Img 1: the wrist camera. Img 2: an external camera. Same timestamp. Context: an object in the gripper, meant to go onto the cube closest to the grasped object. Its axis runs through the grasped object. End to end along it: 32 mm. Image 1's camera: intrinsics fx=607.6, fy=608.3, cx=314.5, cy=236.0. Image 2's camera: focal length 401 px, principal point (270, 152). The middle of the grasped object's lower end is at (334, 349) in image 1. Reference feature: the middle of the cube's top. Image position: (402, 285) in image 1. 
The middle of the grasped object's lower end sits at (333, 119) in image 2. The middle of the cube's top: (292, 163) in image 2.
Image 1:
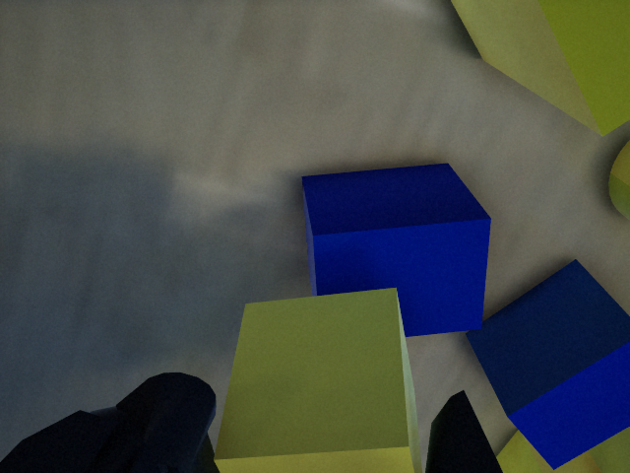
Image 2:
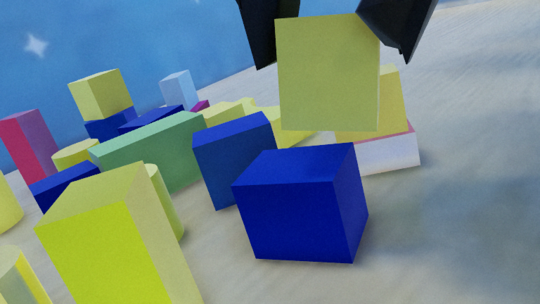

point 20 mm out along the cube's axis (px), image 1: (426, 346)
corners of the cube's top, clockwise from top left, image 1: (312, 235), (491, 217), (482, 329), (320, 346)
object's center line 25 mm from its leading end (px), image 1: (328, 468)
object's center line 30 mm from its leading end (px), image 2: (332, 20)
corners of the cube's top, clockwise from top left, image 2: (263, 150), (353, 141), (332, 181), (229, 186)
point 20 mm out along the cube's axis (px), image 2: (277, 108)
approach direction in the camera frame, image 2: [0.27, 0.89, 0.36]
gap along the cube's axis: 12.0 mm
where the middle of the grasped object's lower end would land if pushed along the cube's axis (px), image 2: (341, 153)
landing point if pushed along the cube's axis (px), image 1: (327, 313)

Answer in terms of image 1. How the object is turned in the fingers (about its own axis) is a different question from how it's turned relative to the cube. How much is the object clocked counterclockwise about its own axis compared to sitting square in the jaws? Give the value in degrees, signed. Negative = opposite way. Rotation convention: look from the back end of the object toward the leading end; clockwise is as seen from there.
5.7

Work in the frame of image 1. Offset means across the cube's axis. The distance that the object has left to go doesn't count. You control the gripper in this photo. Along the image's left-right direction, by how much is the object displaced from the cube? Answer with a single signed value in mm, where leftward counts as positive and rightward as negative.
+16.5 mm

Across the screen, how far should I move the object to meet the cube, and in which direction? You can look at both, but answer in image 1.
16.5 mm to the right

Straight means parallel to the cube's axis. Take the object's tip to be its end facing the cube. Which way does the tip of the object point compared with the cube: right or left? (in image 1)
Right

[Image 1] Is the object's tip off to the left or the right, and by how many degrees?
The right, 11.0°

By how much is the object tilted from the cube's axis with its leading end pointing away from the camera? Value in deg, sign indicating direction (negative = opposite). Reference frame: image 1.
-6.6

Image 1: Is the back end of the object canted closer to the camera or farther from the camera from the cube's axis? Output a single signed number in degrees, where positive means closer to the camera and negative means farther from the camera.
-6.6

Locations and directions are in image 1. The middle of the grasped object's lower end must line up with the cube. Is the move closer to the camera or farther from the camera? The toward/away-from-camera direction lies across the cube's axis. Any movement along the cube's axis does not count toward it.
closer

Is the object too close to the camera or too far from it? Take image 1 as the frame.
Too far

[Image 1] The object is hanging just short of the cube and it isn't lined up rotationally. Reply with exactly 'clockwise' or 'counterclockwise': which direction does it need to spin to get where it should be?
clockwise

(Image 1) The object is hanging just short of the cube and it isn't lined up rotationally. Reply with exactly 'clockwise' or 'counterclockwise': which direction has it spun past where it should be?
counterclockwise

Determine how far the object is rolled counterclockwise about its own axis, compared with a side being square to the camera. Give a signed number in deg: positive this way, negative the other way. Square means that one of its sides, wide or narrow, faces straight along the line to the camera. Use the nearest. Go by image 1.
12.9

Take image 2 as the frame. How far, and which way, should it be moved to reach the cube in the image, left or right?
16.5 mm left

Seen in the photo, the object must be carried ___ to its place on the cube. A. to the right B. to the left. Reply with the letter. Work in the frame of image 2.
B
